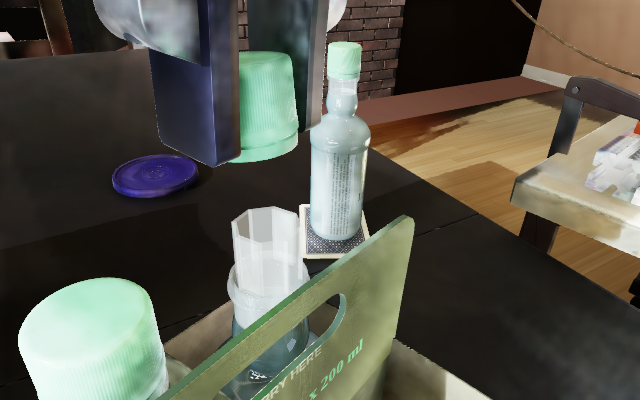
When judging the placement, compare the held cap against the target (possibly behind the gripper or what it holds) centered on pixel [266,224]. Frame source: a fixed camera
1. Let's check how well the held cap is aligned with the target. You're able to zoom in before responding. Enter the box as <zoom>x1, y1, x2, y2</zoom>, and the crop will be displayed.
<zoom>80, 30, 380, 330</zoom>
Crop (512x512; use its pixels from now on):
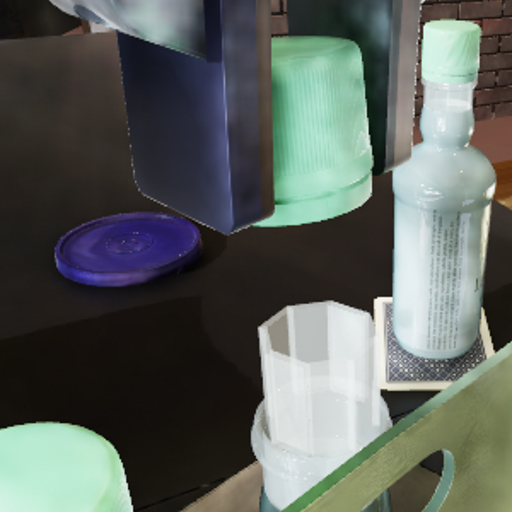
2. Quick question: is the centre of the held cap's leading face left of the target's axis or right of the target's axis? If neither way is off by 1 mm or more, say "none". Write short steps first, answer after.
Bottom at (293, 197), target at (318, 332)
Gap along the axis ≈ 22.5 mm
Pushed straight on, it lands at (299, 318)
Its miss has a component of 18.5 px left
Scale that way ≈ 5.96 px/mm
Offset = 18.5 / 5.96 = 3.1 mm
Final answer: Left
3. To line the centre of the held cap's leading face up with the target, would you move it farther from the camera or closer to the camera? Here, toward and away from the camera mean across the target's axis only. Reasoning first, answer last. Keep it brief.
Bottom at (293, 197), target at (318, 332)
Gap along the axis ≈ 22.5 mm
Pushed straight on, it lands at (299, 318)
Its miss has a component of 14.9 px farther from the camera
Scale that way ≈ 3.2 px/mm
Offset = 14.9 / 3.2 = 4.7 mm
Final answer: Closer
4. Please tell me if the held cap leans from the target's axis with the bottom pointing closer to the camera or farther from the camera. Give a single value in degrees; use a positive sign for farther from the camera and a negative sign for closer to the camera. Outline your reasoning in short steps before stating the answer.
If it were straight, the held cap would be seen about 67° from end-on
It's seen about 71° from end-on
Its tail end leans 71 - 67 = 4° farther from the camera, so its bottom points closer to the camera
Final answer: -4
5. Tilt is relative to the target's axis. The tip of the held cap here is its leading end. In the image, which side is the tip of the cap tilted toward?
Right
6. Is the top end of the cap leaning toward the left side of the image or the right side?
Left side
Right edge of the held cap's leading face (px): (372, 189)
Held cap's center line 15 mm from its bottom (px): (280, 101)
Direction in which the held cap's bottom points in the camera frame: [0.06, 0.89, 0.44]
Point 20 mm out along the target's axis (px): (314, 223)
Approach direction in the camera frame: [-0.03, 0.86, 0.50]
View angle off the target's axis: 57 deg
